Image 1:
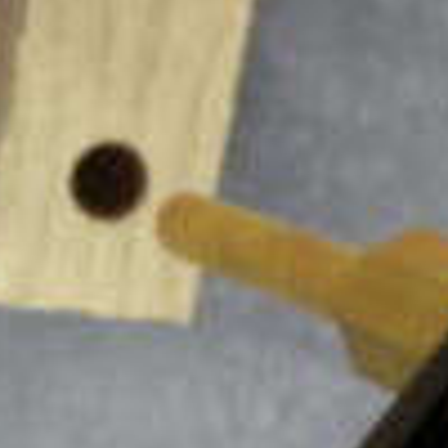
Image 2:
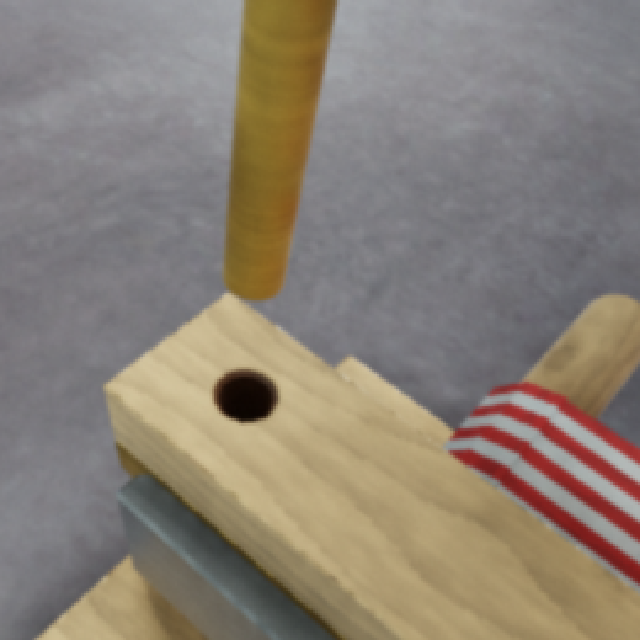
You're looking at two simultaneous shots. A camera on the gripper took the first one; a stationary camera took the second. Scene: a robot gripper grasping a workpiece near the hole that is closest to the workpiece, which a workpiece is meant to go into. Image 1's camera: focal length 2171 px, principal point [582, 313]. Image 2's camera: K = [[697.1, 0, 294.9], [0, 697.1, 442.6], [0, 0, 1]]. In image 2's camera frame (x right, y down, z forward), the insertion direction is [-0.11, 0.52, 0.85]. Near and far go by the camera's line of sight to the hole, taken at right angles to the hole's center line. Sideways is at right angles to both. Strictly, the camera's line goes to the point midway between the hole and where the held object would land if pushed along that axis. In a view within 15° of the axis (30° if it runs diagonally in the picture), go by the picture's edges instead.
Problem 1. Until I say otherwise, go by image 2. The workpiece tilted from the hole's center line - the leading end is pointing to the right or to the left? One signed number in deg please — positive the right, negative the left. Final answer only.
-2.2
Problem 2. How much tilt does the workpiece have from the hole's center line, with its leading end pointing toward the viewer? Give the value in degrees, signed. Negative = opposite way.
-2.4
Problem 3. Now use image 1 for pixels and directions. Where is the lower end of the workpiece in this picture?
[181, 223]
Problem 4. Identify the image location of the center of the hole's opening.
[110, 181]
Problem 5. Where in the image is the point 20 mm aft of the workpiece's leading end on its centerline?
[277, 260]
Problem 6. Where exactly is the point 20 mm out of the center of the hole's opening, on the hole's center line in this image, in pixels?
[188, 224]
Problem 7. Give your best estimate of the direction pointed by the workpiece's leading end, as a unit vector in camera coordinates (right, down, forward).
[-0.54, -0.18, 0.82]
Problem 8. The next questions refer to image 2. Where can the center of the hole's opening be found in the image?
[246, 394]
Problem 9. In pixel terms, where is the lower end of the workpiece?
[252, 286]
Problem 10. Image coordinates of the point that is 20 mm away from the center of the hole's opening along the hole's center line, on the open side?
[255, 273]
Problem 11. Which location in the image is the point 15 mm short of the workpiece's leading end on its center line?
[269, 158]
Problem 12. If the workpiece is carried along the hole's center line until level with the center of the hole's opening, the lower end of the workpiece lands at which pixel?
[243, 394]
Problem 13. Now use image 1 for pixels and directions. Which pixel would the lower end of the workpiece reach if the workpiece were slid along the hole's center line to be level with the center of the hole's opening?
[111, 184]
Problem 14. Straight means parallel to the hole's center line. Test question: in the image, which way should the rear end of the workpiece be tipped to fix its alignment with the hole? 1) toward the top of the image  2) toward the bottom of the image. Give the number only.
2
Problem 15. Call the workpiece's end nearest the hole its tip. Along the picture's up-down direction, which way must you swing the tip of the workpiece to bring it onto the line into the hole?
Upward
